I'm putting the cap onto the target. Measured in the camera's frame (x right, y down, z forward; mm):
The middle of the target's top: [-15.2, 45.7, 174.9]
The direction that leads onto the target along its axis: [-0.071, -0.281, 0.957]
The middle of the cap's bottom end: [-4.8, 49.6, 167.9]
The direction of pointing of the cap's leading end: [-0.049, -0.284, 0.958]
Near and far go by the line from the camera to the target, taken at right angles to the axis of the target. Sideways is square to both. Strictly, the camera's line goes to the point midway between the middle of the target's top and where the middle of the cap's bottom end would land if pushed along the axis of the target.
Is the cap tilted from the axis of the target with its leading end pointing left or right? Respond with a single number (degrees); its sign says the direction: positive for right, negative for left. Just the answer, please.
1
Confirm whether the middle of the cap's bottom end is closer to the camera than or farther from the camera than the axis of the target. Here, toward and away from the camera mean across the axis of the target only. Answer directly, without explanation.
Farther
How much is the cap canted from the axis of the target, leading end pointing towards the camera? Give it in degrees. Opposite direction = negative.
0
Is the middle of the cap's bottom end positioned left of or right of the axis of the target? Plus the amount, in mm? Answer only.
Right, 10 mm
